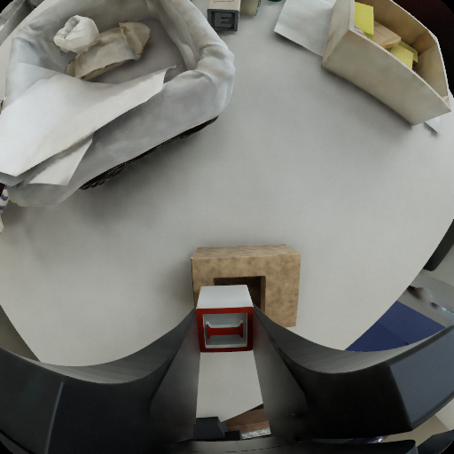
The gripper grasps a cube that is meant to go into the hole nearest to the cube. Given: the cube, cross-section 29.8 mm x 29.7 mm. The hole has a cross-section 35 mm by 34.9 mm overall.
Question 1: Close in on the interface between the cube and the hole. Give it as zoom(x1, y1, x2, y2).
zoom(130, 240, 280, 390)
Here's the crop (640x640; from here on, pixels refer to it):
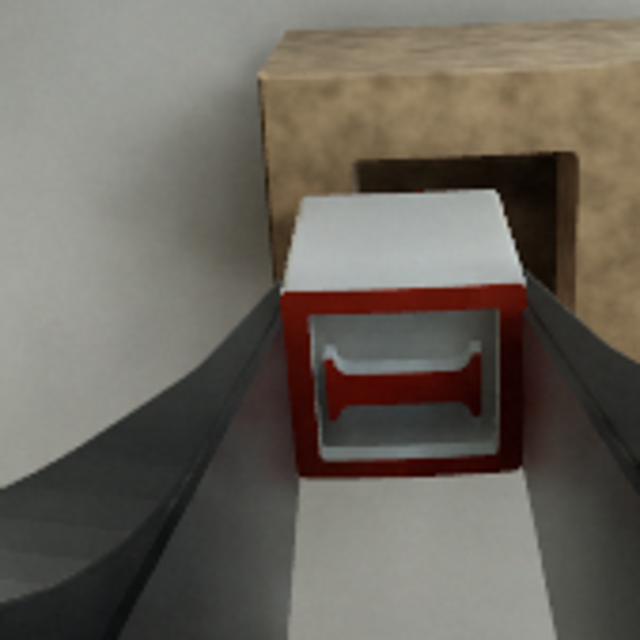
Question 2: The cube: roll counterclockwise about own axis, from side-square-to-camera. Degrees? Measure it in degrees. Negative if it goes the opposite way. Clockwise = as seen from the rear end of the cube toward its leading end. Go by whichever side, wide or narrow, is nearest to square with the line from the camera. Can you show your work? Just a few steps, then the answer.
Across its leading end, its midline runs from [305, 282] to [498, 275]
Square to the camera, that would run from [306, 283] to [498, 274]
So it's rolled about 1° clockwise
=> -1
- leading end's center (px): [402, 280]
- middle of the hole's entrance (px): [466, 260]
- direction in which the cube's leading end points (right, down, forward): [-0.03, -0.11, 0.99]
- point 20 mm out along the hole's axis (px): [477, 319]
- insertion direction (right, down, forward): [-0.02, -0.09, 1.00]
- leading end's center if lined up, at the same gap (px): [468, 268]
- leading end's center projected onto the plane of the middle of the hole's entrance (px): [402, 271]
